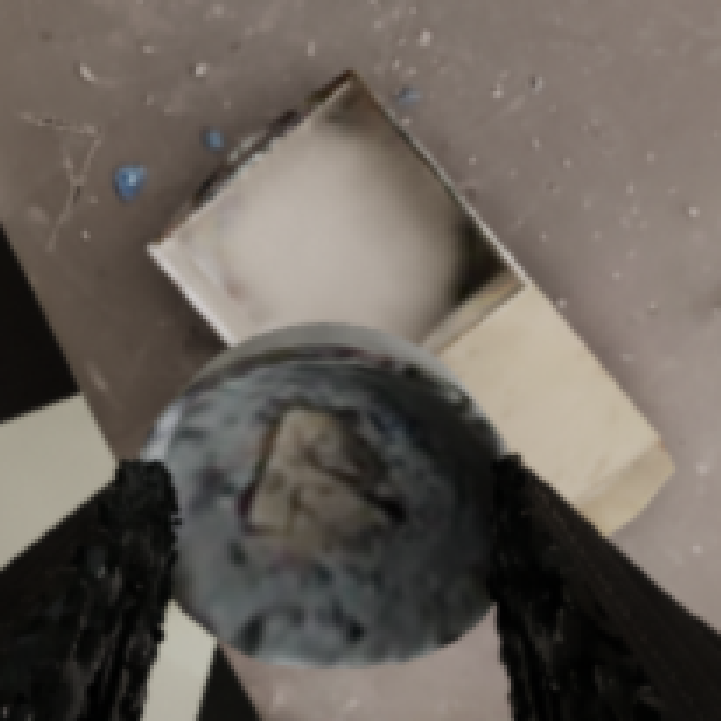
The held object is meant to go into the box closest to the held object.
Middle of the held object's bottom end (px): (328, 469)
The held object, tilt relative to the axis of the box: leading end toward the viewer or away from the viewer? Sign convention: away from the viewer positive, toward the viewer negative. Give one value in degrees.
-4.4
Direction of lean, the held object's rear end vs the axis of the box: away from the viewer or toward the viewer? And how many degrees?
4.4° away
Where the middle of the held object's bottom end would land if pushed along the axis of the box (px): (334, 384)
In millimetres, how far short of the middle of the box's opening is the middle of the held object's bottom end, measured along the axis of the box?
Unclear from nearly end-on: probably 28 to 43 mm. A look from the side would help.
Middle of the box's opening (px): (340, 268)
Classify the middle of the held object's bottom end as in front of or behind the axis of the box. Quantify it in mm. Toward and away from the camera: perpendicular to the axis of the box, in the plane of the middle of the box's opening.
23.2 mm behind
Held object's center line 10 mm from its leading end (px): (326, 510)
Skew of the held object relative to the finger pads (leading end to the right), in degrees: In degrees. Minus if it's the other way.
-0.3
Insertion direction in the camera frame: [0.02, -0.20, 0.98]
